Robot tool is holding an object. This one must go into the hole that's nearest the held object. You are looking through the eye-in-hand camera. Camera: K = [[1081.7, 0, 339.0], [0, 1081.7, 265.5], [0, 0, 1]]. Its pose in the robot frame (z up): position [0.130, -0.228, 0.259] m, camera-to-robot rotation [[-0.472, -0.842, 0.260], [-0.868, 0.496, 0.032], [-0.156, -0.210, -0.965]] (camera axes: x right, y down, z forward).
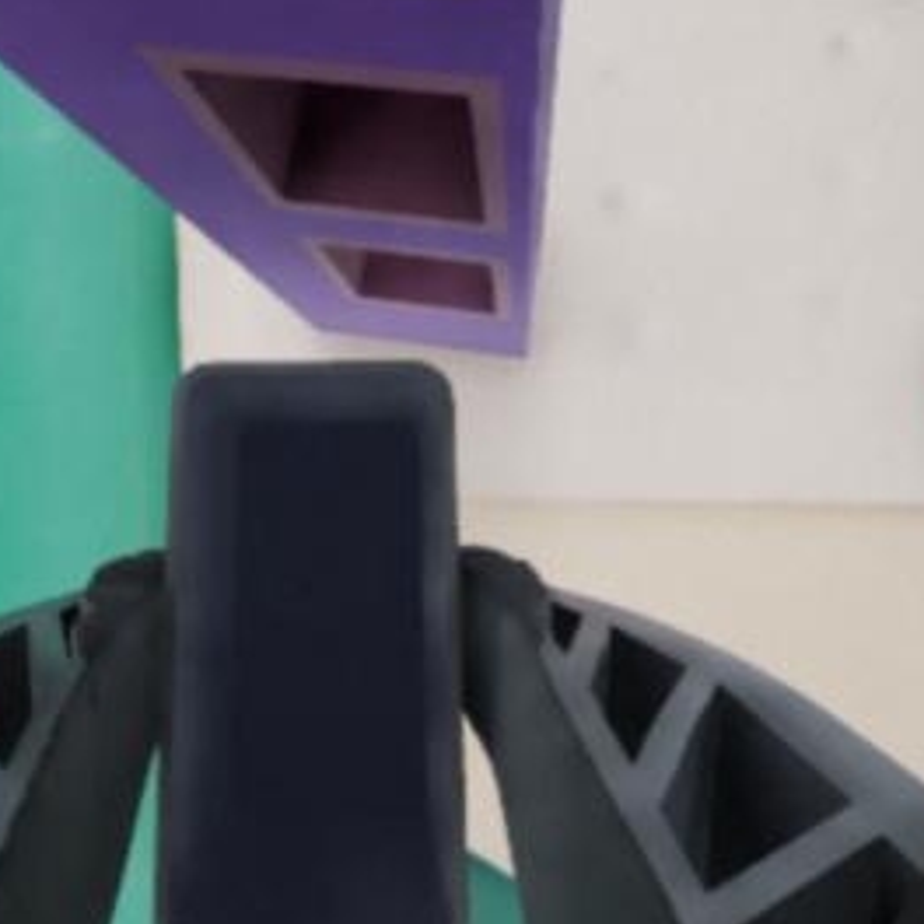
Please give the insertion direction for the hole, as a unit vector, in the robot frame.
[0.79, -0.61, 0.00]

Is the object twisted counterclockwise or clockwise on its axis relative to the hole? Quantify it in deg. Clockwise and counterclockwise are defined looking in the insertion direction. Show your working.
Across its leading end, its midline runs from (214, 392) to (430, 391)
Matched to the hole, that would run from (217, 394) to (430, 389)
So it's rolled about 8° clockwise
=> 8° clockwise

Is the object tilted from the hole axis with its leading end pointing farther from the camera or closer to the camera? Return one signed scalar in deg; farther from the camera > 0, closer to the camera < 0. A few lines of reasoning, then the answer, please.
If it were straight, the object would be seen about 86° from end-on
It's seen about 83° from end-on
Its tail end leans 86 - 83 = 3° closer to the camera, so its leading end points farther from the camera
=> +3

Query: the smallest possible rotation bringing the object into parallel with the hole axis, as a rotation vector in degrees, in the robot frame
[-1, -1, -10]

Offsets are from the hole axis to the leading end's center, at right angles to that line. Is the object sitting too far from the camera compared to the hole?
Yes

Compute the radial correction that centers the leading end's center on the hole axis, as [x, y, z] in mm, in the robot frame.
[-0.1, -0.2, 3.3]

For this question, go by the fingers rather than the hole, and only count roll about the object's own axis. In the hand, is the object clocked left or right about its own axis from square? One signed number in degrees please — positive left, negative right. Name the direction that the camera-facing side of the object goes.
+1

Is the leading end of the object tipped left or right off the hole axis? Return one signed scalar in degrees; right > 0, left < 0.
-9

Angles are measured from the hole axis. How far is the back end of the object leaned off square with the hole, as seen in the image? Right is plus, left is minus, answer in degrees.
9°
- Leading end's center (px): (322, 391)
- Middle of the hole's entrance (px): (357, 158)
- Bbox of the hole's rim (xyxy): [179, 68, 485, 224]
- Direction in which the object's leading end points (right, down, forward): [0.00, -0.97, 0.24]
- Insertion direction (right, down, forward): [0.16, -0.97, 0.19]
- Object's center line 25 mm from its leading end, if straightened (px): (288, 599)
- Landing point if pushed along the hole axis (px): (359, 166)
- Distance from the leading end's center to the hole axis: 3.3 mm
